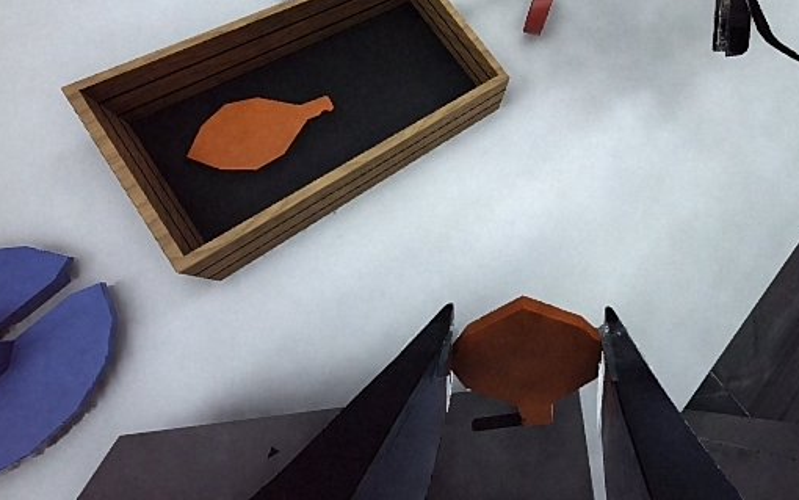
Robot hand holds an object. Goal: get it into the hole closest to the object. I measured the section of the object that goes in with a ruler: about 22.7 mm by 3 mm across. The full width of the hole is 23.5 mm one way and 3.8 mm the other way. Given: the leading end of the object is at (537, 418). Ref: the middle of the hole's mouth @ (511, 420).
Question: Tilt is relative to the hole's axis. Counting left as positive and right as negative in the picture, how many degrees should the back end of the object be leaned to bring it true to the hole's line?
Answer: -2°
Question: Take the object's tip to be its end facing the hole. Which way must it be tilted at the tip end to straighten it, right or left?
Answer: left
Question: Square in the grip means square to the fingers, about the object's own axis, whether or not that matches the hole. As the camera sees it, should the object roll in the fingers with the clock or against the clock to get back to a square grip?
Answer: with the clock
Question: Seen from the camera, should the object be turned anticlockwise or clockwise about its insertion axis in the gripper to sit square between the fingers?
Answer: Clockwise
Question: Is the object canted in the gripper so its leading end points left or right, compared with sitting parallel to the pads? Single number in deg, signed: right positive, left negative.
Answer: 1
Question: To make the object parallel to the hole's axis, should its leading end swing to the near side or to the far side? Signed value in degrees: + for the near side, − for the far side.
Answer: 10
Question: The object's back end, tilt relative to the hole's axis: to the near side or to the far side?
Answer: Near side
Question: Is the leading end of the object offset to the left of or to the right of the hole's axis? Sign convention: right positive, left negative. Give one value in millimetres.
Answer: 7.1
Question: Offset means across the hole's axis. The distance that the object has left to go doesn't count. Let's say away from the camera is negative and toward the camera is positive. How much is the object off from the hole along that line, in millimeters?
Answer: +12.4 mm
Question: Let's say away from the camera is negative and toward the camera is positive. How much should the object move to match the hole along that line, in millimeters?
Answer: -12.4 mm
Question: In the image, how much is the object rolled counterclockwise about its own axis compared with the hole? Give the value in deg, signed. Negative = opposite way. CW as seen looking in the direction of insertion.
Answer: -3
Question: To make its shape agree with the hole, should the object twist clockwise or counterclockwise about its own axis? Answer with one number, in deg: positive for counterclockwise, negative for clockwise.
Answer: 3
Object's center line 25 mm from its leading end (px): (532, 378)
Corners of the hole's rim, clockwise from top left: (472, 418), (549, 408), (550, 421), (471, 432)
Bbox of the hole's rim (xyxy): [471, 408, 550, 432]
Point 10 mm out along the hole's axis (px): (509, 400)
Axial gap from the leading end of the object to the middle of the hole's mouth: 21.0 mm
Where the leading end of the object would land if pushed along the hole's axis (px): (540, 460)
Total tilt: 10°
